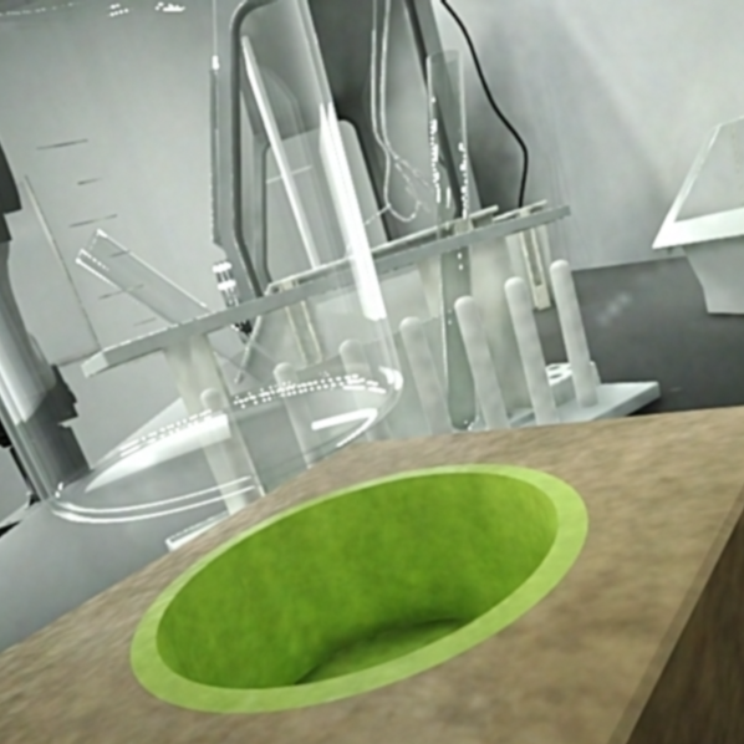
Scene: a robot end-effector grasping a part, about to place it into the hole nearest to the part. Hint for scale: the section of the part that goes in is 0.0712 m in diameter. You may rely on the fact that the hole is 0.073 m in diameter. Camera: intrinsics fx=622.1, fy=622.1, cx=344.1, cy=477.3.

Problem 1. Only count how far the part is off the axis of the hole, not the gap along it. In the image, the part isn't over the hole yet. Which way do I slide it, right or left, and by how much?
Right, 14 mm
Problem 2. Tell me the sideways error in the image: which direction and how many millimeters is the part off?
Left, 14 mm
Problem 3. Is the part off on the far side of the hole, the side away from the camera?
Yes
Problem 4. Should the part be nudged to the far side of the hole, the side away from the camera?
No
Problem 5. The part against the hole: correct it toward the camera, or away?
toward the camera
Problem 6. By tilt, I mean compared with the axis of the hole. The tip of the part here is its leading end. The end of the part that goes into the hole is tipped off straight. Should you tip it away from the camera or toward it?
toward
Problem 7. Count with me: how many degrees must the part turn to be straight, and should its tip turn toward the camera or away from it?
4 degrees, toward the camera.
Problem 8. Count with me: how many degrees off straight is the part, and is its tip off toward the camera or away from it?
4 degrees, away from the camera.
